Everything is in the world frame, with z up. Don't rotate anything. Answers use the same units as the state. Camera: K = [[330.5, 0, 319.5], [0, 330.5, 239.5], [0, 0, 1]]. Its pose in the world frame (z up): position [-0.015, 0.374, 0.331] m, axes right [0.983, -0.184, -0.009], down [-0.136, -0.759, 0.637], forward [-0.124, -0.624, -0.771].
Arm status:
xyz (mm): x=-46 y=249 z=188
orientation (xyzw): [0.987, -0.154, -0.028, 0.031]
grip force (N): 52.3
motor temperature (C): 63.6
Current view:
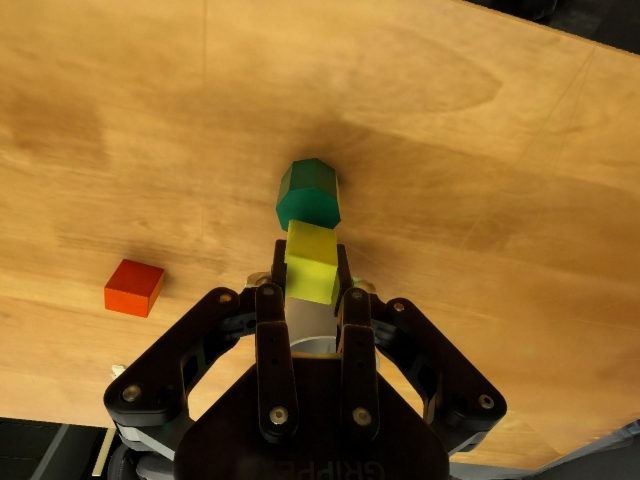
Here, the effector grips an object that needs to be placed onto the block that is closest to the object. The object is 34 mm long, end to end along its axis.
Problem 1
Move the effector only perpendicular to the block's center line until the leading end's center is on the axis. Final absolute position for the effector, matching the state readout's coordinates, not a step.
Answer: x=-45 y=264 z=188
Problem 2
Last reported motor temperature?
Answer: 63.6 C
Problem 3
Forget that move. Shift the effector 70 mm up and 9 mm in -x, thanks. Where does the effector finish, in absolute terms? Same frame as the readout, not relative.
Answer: x=-55 y=249 z=258
